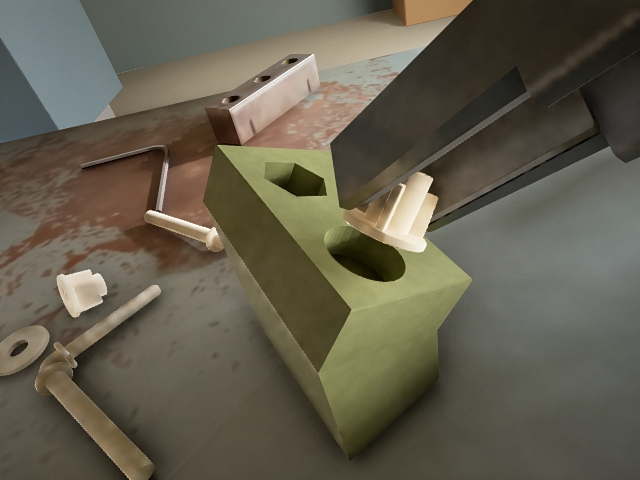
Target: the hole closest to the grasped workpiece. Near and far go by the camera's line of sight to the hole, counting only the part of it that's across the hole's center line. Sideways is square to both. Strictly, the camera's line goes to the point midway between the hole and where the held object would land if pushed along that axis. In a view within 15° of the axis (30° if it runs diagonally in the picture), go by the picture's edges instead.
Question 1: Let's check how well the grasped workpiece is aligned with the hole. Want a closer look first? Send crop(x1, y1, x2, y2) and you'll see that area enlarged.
crop(300, 160, 480, 340)
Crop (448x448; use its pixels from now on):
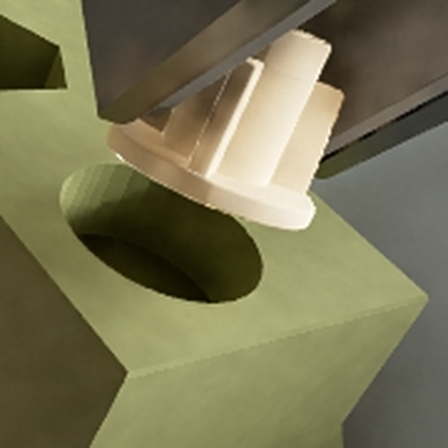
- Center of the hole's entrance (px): (162, 228)
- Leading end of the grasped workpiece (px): (204, 181)
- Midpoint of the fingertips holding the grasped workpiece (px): (211, 72)
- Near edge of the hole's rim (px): (134, 282)
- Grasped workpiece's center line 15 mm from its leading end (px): (262, 53)
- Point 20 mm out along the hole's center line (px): (236, 81)
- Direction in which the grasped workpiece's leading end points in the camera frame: [-0.37, 0.89, 0.25]
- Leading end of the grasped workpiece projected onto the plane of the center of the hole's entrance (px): (173, 242)
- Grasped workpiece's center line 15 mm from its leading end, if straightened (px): (264, 64)
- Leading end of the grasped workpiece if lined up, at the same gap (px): (193, 168)
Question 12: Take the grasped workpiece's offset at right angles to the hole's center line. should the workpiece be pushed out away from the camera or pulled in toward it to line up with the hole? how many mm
pushed out away from the camera, 2 mm
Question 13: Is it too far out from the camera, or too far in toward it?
Too far in toward the camera, 2 mm.
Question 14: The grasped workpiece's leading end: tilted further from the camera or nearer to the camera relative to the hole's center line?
Nearer
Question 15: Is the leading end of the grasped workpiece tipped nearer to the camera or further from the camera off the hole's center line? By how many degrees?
Nearer, 17°
